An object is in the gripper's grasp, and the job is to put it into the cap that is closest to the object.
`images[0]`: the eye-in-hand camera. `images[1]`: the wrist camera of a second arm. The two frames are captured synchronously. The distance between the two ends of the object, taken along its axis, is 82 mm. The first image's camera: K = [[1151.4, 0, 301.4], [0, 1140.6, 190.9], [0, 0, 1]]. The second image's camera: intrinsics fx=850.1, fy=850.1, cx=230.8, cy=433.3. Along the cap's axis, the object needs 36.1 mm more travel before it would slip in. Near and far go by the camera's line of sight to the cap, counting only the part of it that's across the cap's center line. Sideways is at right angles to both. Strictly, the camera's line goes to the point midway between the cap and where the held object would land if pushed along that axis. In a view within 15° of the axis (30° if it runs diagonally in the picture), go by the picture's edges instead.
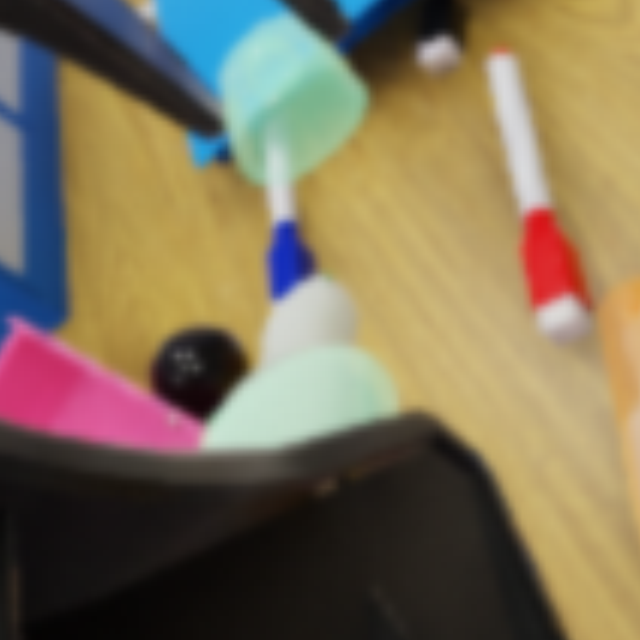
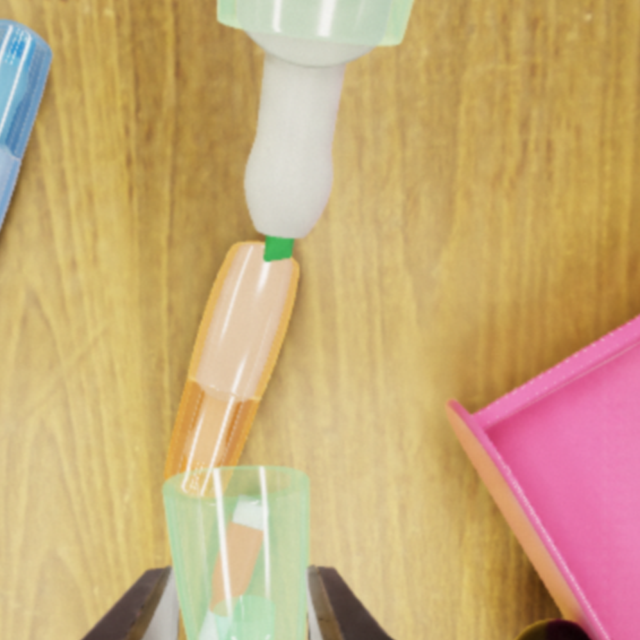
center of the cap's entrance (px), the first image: (301, 128)
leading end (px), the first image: (318, 281)
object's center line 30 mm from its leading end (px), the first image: (300, 403)
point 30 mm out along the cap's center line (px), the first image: (340, 211)
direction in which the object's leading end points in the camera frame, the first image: [0.08, -0.41, 0.91]
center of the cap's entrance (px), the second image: (235, 482)
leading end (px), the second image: (276, 263)
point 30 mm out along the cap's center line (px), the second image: (224, 308)
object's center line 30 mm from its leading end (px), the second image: (305, 58)
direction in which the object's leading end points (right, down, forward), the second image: [-0.11, 0.83, 0.55]
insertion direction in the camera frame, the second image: [0.06, 0.93, 0.36]
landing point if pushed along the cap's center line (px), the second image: (285, 474)
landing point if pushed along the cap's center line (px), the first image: (274, 171)

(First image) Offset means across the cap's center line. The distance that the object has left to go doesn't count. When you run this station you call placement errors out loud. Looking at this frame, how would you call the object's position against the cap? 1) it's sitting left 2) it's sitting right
1

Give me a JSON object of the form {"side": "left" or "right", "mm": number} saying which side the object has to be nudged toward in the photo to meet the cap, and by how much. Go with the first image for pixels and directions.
{"side": "right", "mm": 7.0}

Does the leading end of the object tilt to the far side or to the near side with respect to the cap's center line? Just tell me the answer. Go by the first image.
far side

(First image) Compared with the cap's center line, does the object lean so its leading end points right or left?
right

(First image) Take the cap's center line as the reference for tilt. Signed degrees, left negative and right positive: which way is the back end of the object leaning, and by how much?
-14°

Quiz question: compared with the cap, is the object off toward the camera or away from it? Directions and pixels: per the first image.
Away from it
